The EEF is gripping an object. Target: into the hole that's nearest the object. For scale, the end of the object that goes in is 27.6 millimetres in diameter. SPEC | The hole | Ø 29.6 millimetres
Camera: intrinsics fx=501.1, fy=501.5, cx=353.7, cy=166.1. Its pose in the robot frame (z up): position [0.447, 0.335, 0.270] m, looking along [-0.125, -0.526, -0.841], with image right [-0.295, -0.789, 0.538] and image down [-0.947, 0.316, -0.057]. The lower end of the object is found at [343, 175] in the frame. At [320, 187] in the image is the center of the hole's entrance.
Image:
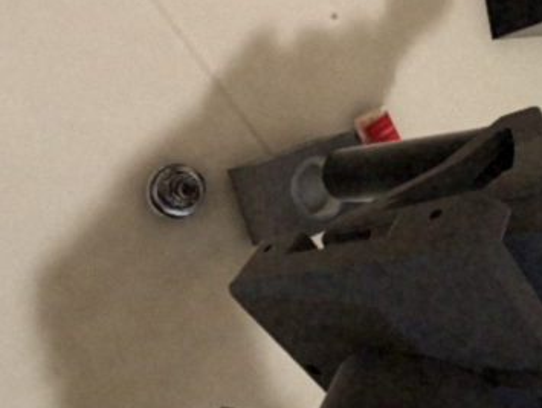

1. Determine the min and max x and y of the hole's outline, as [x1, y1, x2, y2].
[294, 159, 344, 216]
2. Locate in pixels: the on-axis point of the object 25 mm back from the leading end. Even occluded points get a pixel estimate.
[372, 172]
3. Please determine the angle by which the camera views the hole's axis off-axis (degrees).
29 degrees
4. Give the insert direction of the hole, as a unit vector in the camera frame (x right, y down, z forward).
[-0.54, 0.06, 0.84]
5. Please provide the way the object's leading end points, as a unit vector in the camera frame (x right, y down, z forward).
[-0.58, 0.06, 0.81]
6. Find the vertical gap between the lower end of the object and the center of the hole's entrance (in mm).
4 mm
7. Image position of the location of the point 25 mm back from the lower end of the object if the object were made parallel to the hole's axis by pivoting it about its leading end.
[370, 172]
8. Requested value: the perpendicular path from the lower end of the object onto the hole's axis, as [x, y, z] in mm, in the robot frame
[-2.2, 13.6, 0.0]
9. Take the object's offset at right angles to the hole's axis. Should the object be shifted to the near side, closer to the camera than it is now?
Yes
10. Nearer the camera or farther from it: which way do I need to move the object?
Nearer the camera.
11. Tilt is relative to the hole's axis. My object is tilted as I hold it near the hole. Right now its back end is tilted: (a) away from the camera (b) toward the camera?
a
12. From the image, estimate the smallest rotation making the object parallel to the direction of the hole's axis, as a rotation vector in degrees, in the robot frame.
[-3, 1, 0]
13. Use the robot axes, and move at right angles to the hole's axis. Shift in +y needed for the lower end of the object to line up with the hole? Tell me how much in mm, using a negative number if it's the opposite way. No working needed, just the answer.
14
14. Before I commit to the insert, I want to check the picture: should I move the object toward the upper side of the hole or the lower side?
Move it toward the lower side in the picture.
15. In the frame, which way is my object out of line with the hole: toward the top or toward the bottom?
top
